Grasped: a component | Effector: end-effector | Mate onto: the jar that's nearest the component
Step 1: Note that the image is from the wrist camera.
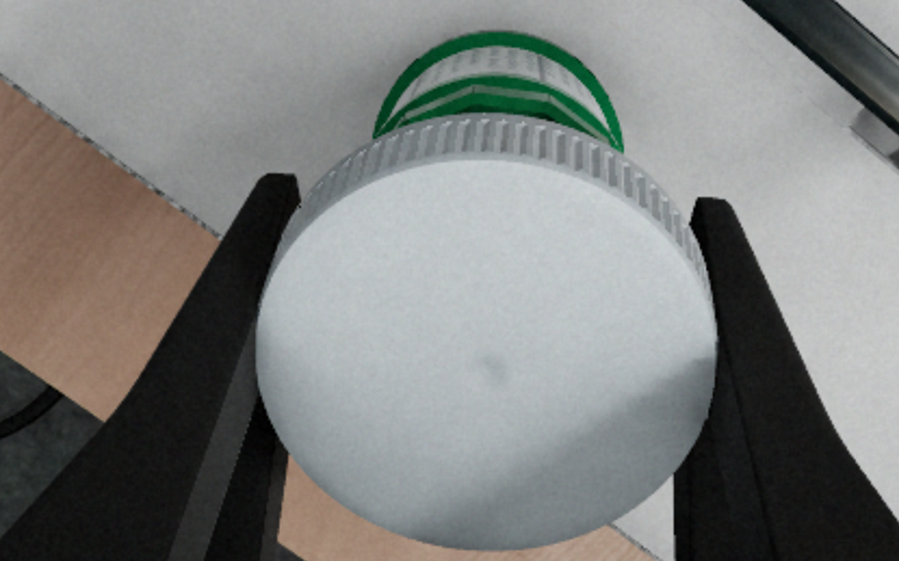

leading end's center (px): (490, 319)
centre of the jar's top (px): (494, 237)
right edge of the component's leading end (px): (710, 321)
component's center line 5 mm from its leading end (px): (487, 347)
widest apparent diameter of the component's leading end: 442 px
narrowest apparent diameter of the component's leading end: 380 px
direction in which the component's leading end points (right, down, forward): [0.01, -0.48, 0.88]

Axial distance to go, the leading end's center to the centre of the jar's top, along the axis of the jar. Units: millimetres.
Can't tell exactly from nearly end-on: probably 30 to 47 mm. A look from the side would help.
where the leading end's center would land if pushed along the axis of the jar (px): (495, 219)

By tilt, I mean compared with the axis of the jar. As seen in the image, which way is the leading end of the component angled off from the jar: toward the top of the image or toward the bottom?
top

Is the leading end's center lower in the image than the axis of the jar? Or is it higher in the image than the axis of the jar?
higher

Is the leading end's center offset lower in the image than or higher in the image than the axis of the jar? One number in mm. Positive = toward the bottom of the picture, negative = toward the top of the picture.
-2.3
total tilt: 12°
